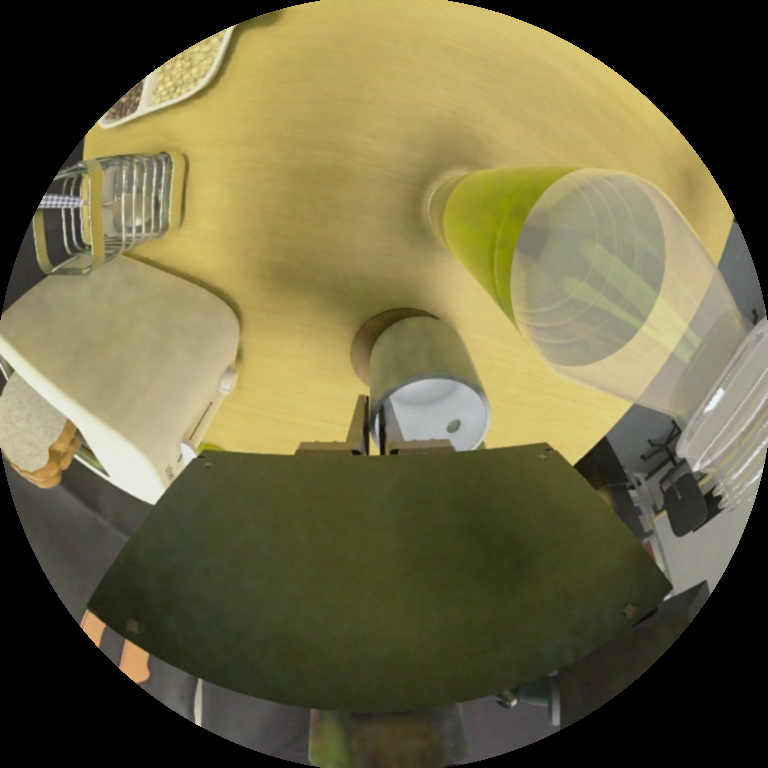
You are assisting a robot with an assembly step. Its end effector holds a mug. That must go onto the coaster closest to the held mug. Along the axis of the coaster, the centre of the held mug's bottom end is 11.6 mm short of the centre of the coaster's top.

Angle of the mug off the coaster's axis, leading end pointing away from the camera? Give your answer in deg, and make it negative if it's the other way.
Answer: +10
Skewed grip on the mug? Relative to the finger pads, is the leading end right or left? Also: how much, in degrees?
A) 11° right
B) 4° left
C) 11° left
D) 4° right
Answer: D
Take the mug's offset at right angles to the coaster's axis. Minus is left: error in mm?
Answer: 13.7 mm
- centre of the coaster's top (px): [404, 358]
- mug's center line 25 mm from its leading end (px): [422, 377]
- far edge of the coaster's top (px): [410, 396]
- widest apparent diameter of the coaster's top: 107 px
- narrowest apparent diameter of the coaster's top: 87 px
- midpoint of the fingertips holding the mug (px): [374, 410]
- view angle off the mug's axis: 27°
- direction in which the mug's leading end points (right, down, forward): [0.03, -0.52, 0.85]
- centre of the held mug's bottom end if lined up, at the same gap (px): [404, 365]
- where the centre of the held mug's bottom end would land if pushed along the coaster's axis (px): [418, 355]
